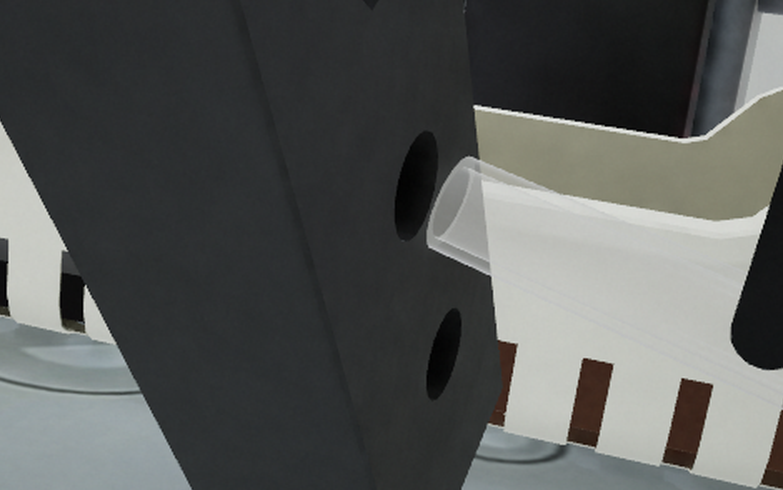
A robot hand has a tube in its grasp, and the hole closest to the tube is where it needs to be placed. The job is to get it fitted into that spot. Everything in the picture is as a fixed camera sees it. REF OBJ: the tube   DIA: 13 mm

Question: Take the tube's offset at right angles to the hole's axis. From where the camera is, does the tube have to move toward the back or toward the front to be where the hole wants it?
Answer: front
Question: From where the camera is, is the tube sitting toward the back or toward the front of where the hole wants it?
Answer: back
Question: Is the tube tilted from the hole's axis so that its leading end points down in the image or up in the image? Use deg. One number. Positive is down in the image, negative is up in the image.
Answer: -11
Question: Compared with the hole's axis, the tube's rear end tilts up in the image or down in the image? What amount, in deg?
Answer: down, 11°
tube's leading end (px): [451, 202]
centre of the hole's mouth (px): [416, 186]
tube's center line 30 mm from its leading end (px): [672, 299]
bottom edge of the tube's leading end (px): [431, 248]
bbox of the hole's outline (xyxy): [394, 130, 437, 241]
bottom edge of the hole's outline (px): [404, 242]
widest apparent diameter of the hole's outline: 113 px
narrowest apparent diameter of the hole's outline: 37 px
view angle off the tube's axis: 74°
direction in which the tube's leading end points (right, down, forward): [-0.84, -0.40, 0.37]
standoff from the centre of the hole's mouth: 1.8 mm
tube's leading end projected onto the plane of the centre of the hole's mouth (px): [438, 199]
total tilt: 11°
